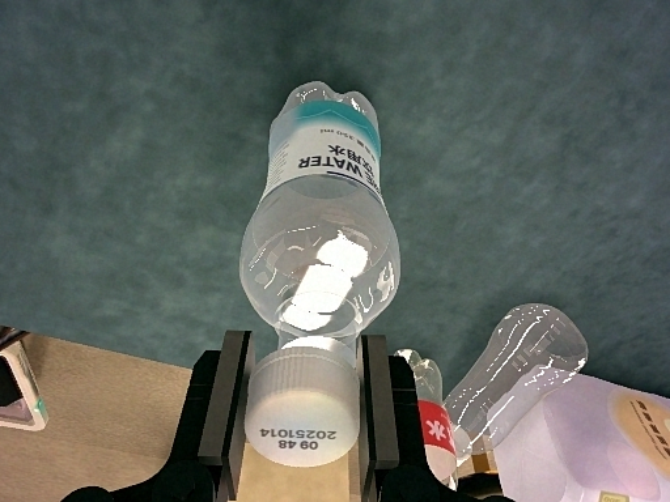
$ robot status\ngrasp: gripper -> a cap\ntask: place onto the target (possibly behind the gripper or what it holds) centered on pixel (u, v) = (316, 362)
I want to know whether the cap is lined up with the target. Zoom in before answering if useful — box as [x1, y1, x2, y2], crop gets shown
[150, 250, 390, 490]
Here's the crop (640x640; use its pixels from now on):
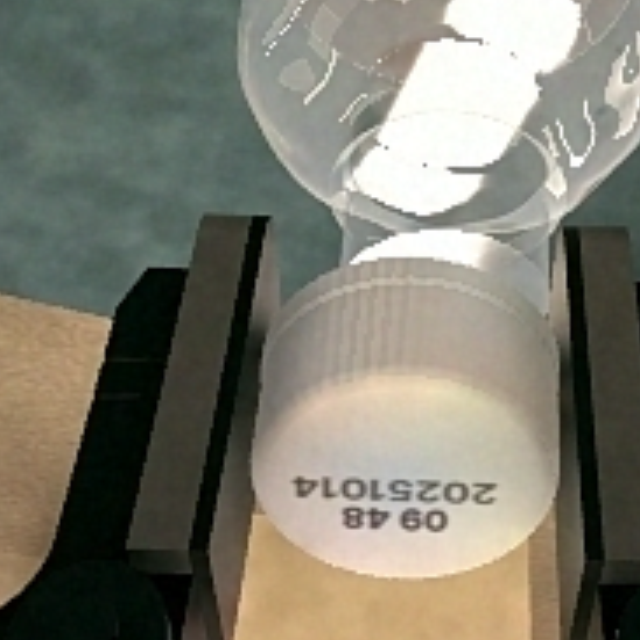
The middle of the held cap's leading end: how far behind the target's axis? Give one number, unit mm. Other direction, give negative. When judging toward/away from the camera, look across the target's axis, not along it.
-10.7
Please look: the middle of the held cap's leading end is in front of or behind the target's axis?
In front
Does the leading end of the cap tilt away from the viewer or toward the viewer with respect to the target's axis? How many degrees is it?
Away, 9°
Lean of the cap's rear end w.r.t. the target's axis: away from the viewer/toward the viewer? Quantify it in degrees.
Toward, 9°
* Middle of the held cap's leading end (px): [411, 367]
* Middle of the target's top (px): [443, 299]
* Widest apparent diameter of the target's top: 213 px
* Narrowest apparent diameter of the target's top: 133 px
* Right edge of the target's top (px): [550, 304]
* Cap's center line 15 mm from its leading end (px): [404, 486]
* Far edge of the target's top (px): [439, 363]
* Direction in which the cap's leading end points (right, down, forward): [-0.01, -0.51, 0.86]
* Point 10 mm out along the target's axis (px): [440, 371]
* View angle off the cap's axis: 46°
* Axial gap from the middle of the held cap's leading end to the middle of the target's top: 17.1 mm
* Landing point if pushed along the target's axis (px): [419, 239]
